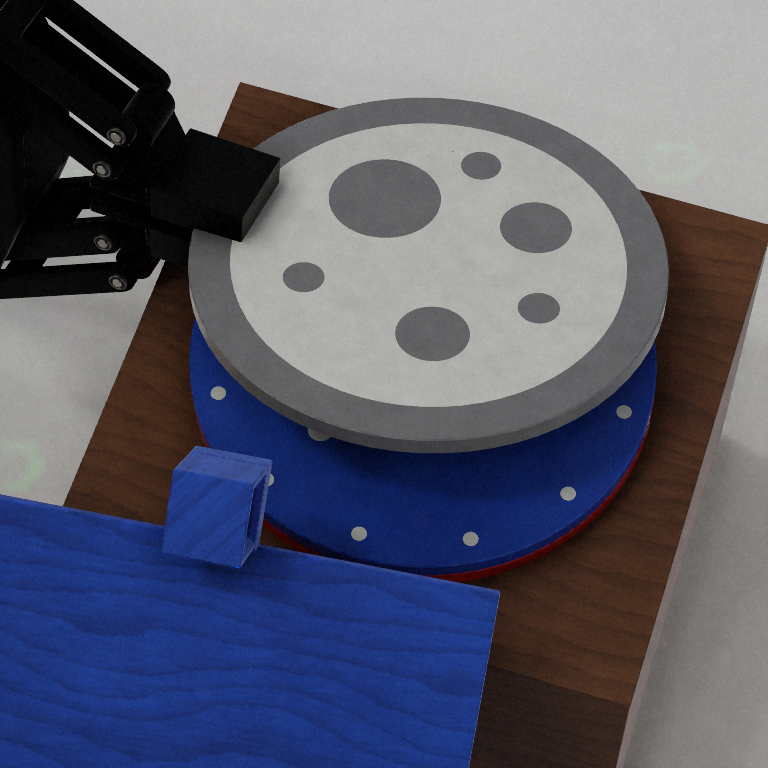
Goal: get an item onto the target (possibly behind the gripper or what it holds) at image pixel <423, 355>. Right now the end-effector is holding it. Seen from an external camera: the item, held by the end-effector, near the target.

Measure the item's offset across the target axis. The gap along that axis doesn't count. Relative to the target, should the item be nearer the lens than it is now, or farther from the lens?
Nearer

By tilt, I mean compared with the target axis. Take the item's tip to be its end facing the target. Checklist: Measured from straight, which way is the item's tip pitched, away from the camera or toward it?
The tip is pitched 13.1° toward the camera.

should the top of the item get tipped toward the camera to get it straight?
yes

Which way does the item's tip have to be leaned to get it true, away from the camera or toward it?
Away
